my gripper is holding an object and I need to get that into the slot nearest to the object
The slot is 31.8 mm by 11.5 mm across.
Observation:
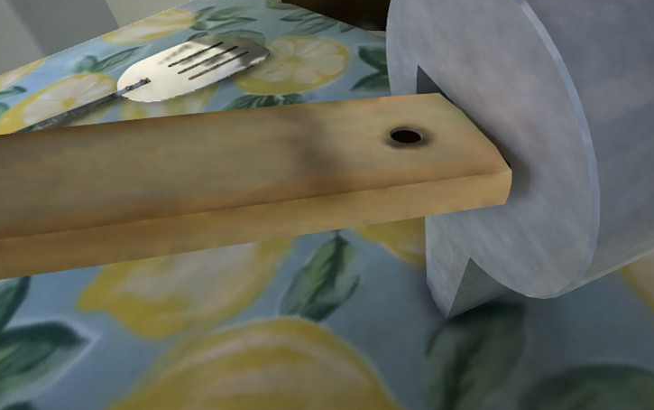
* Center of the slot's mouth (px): [454, 129]
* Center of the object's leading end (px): [475, 140]
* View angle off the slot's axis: 65.0°
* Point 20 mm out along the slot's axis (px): [359, 163]
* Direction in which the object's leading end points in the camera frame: [0.98, -0.10, 0.19]
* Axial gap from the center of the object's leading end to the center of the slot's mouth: 1.6 mm
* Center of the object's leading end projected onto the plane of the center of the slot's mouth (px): [483, 137]
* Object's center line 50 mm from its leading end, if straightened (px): [176, 247]
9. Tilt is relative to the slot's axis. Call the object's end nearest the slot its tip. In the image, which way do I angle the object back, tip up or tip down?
Tip up
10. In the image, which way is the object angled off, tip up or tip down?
Tip down
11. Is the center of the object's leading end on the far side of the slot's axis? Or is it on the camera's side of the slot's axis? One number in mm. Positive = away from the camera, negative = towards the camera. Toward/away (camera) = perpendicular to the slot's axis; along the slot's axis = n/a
-9.6
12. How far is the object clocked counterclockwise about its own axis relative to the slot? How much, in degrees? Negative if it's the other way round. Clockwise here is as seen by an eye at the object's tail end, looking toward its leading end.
11.1
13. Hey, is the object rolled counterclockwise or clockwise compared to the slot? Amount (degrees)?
Counterclockwise, 11.1°
